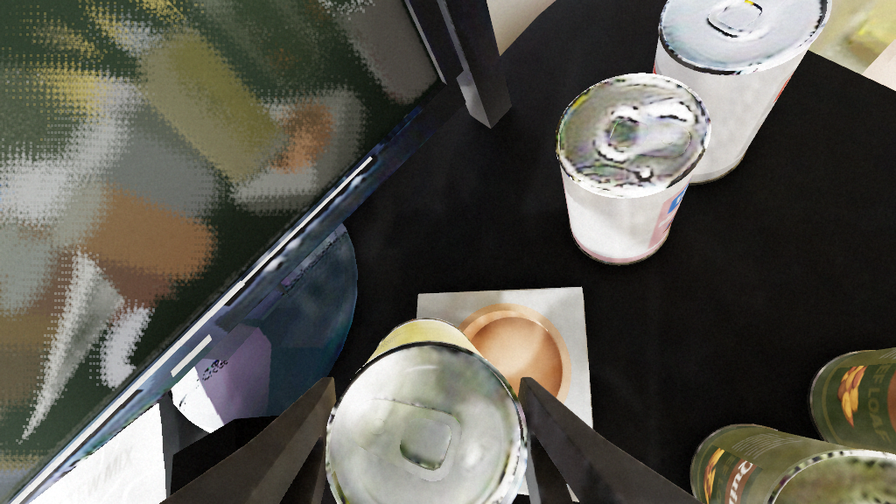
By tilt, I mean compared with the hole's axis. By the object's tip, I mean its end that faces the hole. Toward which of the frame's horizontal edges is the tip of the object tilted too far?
Toward the top edge

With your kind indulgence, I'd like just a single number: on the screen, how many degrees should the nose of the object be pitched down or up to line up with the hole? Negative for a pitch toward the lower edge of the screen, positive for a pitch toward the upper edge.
-10.4°

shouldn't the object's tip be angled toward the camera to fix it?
yes

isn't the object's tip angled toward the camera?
no

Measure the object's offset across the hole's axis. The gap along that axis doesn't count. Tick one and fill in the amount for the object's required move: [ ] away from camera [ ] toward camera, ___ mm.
Toward camera, 33.7 mm

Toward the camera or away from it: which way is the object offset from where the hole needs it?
Away

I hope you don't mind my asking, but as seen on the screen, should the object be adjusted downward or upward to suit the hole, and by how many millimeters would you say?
Upward, 8.8 mm

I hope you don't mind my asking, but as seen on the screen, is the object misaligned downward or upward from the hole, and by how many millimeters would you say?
Downward, 8.8 mm
